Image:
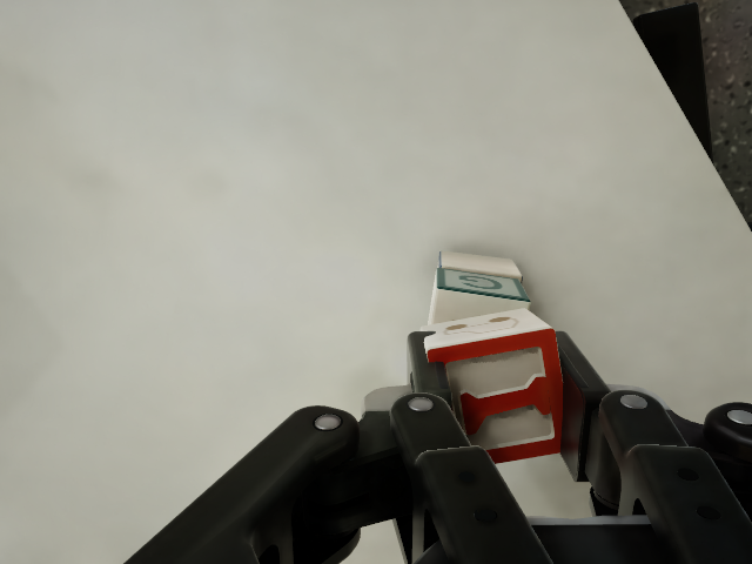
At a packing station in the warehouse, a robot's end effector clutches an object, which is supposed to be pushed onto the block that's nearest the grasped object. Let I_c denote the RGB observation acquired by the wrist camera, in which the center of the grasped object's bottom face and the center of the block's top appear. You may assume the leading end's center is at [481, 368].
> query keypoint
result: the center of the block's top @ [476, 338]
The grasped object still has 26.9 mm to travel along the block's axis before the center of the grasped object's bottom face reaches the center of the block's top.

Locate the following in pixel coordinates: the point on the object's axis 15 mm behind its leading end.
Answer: [490, 383]
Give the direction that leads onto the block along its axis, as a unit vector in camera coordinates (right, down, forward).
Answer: [0.09, -0.24, 0.97]
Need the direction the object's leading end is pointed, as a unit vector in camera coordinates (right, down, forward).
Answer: [0.01, -0.12, 0.99]
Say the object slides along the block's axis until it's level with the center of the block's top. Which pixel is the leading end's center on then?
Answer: [475, 337]
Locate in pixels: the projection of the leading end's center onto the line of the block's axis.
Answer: [482, 369]
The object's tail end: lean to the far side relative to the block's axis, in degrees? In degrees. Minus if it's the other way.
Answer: -6
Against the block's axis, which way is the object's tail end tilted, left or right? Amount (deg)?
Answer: 6° right
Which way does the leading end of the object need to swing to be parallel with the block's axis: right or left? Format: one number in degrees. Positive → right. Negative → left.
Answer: 6
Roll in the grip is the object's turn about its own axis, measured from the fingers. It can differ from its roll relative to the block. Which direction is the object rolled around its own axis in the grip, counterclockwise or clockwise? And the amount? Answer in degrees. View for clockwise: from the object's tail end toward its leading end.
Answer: 10° counterclockwise
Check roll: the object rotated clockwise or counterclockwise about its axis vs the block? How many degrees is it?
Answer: 18° counterclockwise
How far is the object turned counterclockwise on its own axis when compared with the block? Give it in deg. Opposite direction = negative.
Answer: 18
